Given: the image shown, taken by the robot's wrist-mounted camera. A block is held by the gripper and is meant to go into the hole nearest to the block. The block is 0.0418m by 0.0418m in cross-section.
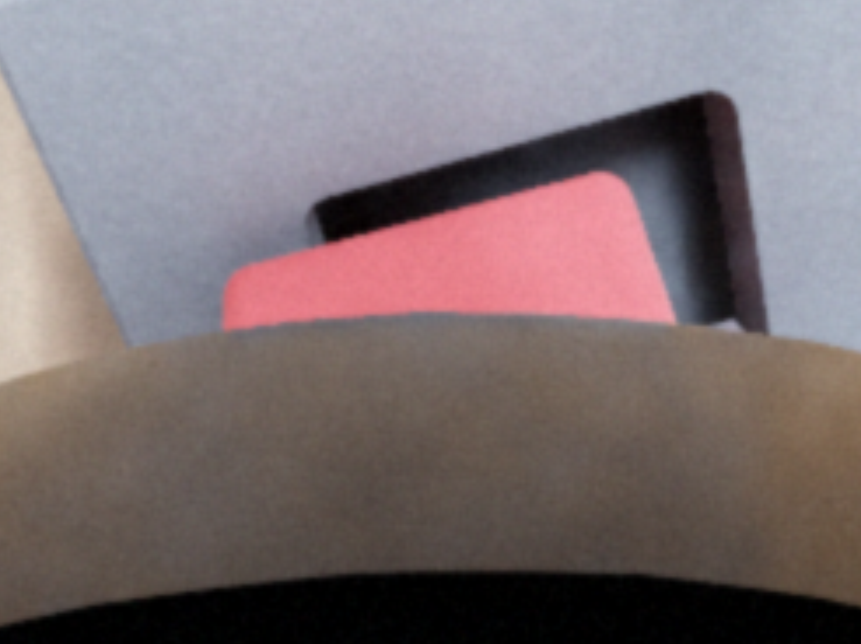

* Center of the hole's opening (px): (555, 316)
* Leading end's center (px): (466, 365)
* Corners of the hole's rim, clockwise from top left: (295, 206), (733, 82), (781, 412), (404, 515)
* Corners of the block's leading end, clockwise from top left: (222, 264), (615, 158), (684, 455), (338, 542)
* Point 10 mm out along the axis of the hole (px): (575, 375)
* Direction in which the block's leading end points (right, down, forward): [-0.08, -0.57, 0.81]
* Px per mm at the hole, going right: 9.3
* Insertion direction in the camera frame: [-0.14, -0.58, 0.80]
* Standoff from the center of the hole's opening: 3 mm
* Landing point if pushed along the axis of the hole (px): (462, 349)
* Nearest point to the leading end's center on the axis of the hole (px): (560, 332)

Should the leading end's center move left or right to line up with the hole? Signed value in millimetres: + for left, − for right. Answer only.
-11

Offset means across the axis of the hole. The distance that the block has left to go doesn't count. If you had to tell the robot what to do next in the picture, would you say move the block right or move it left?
I'd say move it right.

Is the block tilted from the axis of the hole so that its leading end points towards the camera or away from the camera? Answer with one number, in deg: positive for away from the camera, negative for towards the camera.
1

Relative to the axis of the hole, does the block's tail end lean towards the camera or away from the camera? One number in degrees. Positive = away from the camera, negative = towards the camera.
-1

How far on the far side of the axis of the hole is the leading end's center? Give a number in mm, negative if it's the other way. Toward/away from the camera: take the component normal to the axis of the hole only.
1

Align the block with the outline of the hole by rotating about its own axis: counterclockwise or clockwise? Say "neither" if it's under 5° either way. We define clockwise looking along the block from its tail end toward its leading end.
neither
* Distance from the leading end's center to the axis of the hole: 11 mm
